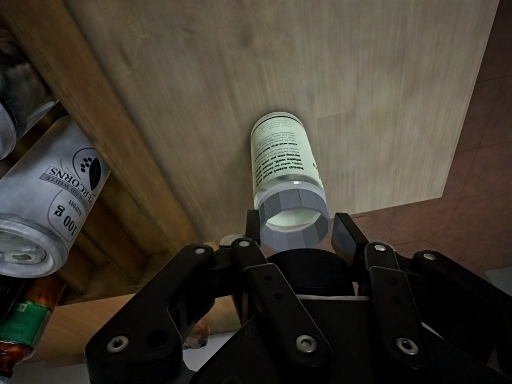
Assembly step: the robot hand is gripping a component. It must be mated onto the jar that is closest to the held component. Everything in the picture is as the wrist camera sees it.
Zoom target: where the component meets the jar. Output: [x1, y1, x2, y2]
[210, 190, 360, 340]
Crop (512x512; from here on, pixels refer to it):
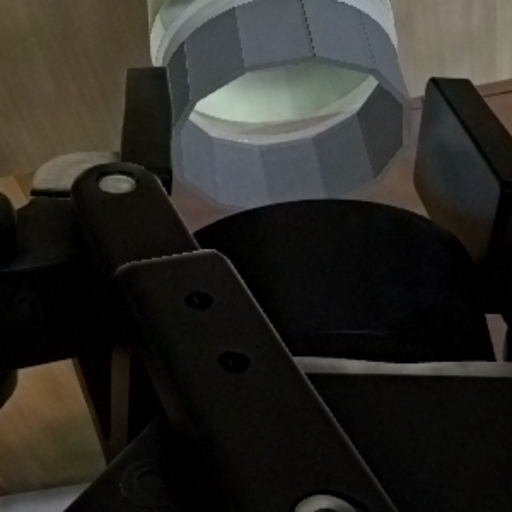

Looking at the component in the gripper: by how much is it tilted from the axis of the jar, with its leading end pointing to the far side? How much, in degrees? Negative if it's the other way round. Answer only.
-1

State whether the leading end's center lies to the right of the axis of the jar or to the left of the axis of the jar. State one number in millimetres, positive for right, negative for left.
-1.7

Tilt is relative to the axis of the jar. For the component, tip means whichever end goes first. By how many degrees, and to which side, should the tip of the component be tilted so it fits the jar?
4° to the left
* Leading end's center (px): [309, 290]
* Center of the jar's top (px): [291, 142]
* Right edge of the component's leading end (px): [475, 273]
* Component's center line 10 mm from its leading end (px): [316, 353]
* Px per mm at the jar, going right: 5.8
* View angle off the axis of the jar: 52°
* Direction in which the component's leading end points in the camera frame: [0.01, -0.70, 0.72]
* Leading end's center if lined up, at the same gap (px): [320, 290]
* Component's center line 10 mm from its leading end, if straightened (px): [321, 352]
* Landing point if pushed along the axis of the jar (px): [281, 142]
